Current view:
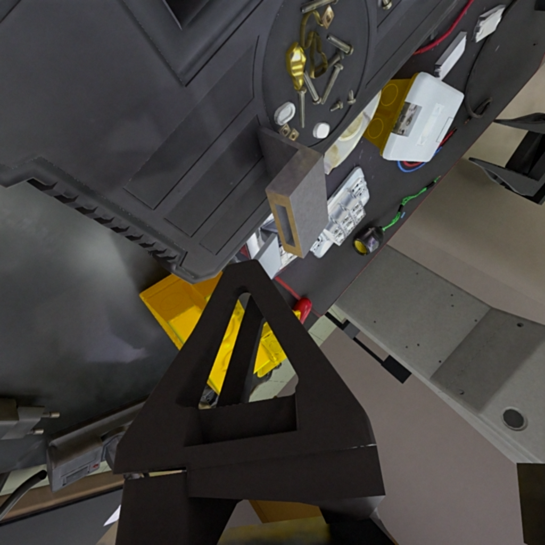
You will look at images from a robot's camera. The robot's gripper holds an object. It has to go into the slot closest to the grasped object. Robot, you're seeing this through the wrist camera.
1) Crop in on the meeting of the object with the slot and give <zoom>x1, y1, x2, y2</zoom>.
<zoom>240, 190, 340, 290</zoom>
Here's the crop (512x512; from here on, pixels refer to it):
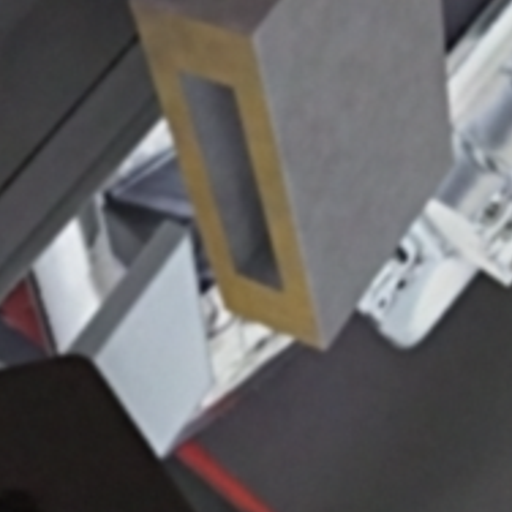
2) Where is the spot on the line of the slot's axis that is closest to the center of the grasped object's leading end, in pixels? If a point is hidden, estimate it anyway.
[156, 292]
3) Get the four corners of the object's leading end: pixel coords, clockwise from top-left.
[166, 218], [189, 229], [215, 382], [195, 373]
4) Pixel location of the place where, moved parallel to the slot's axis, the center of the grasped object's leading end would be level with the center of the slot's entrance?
[271, 202]
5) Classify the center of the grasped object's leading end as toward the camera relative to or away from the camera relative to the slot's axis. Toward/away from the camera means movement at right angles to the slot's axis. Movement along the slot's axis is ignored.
Toward
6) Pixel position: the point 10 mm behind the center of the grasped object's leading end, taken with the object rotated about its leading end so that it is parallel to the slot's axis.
[136, 383]
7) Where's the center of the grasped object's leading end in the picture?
[192, 307]
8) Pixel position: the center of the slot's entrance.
[234, 189]
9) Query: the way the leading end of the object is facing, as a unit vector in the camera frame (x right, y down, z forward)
[0.55, -0.76, 0.35]
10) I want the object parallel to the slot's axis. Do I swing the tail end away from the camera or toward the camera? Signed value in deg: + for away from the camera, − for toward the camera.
0
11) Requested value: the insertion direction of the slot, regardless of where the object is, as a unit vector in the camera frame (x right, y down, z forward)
[0.55, -0.76, 0.36]
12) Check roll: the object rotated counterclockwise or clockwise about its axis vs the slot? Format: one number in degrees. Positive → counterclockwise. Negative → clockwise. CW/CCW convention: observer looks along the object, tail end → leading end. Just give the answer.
-8
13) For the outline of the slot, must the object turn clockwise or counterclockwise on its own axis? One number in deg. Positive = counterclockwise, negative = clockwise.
8
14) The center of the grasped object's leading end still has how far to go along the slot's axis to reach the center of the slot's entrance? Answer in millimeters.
14.7 mm
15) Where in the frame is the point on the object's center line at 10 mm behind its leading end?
[136, 383]
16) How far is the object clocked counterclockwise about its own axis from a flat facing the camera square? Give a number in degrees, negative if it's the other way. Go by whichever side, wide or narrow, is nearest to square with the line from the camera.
24
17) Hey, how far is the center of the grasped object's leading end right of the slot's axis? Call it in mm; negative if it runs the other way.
3.8
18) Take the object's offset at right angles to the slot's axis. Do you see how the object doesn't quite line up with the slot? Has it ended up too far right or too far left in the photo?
It's ended up too far right.
